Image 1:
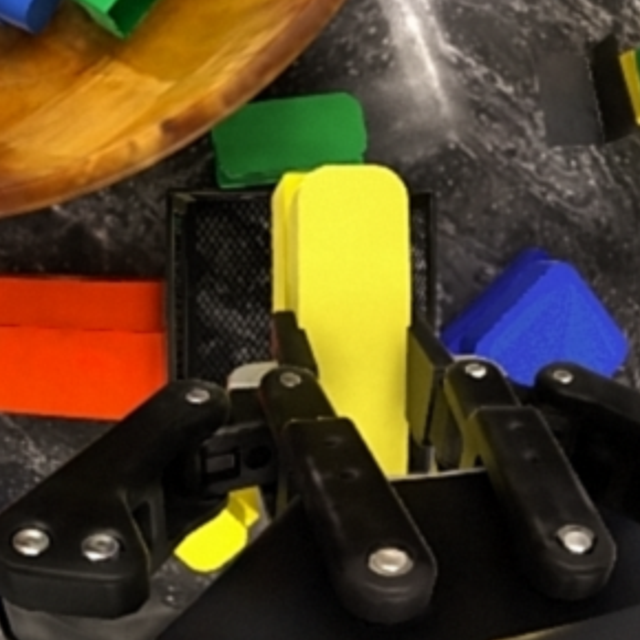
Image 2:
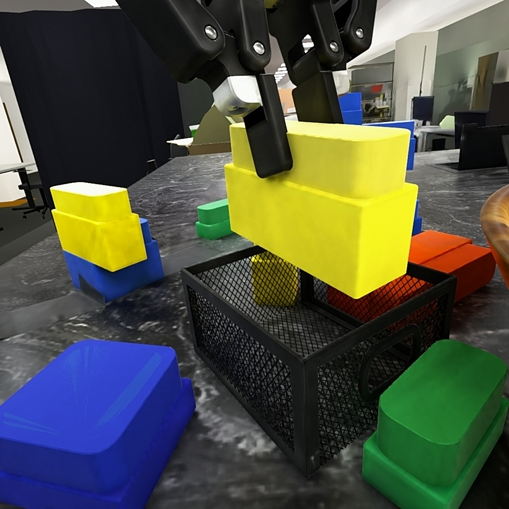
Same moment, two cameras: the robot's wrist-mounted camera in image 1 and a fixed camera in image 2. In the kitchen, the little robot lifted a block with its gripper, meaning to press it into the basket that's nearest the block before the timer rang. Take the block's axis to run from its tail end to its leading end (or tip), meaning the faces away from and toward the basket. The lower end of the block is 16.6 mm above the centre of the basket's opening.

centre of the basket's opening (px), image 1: [303, 339]
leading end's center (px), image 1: [319, 333]
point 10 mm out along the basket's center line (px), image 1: [306, 344]
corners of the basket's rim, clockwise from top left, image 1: [171, 192], [430, 191], [424, 470], [174, 477]
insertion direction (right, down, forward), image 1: [0.02, 0.05, 1.00]
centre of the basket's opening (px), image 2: [304, 272]
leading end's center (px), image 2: [304, 247]
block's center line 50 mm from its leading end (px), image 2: [303, 145]
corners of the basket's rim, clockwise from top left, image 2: [183, 268], [305, 230], [452, 277], [303, 359]
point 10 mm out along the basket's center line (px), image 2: [304, 255]
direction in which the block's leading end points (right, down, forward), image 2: [0.07, 0.89, 0.45]
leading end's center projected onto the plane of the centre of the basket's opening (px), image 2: [305, 277]
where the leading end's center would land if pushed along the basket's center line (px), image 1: [314, 326]
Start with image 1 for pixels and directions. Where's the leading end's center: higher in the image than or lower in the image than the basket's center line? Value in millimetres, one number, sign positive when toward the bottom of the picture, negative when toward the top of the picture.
-4.6
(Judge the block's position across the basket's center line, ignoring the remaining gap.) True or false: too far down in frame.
False
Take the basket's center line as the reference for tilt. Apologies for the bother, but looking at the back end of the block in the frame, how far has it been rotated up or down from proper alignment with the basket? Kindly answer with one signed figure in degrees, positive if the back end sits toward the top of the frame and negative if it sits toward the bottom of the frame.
+4°
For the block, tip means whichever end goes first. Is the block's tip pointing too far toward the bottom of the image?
Yes
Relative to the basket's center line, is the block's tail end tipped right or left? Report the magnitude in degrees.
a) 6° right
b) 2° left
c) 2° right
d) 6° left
c
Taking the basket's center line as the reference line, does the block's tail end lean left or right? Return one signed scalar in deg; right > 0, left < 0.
2
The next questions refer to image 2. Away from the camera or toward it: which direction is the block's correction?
Away from the camera.
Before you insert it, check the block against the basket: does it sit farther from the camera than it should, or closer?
Closer
